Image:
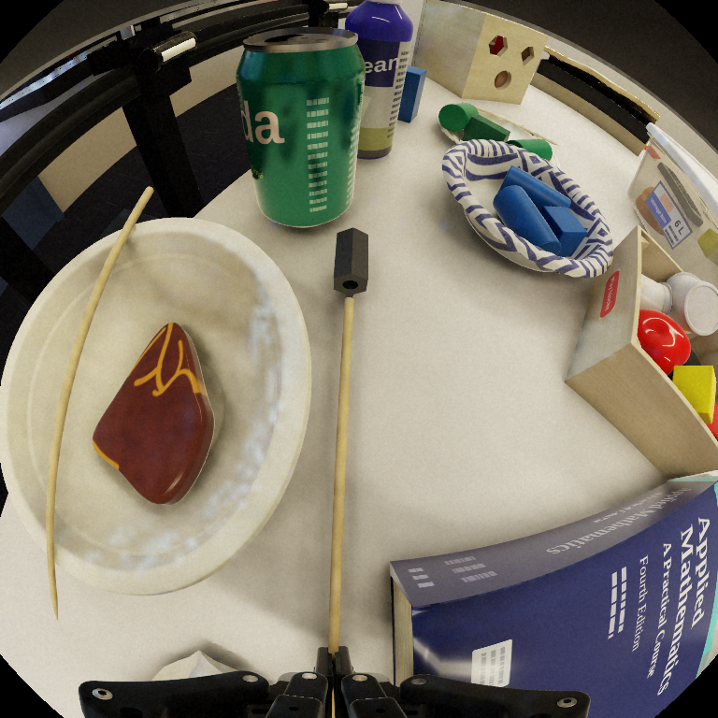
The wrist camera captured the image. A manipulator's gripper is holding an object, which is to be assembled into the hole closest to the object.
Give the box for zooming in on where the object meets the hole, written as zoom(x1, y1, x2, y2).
zoom(310, 260, 410, 360)
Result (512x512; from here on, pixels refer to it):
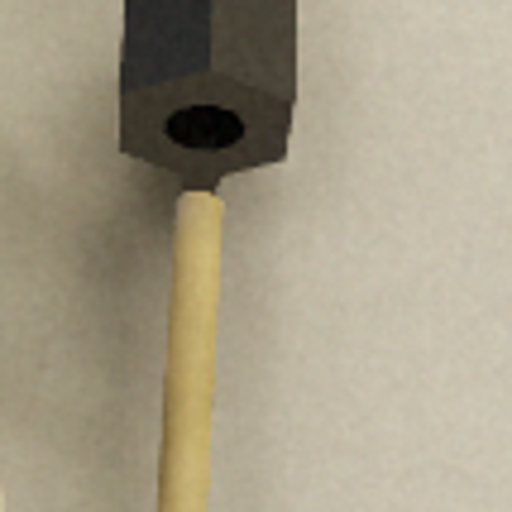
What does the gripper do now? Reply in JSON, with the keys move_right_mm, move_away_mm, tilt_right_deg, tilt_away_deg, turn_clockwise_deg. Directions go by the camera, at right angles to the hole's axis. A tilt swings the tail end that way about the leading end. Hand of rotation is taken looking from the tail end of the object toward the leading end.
{"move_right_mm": 0.2, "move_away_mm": -3.5, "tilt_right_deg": 1, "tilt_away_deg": 0, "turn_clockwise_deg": 0}
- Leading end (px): (199, 201)
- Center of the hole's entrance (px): (204, 128)
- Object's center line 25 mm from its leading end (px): (185, 436)
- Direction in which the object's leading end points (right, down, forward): [0.04, -0.93, 0.37]
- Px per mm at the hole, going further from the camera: 5.9
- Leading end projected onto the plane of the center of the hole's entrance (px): (201, 148)
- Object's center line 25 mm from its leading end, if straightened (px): (190, 435)
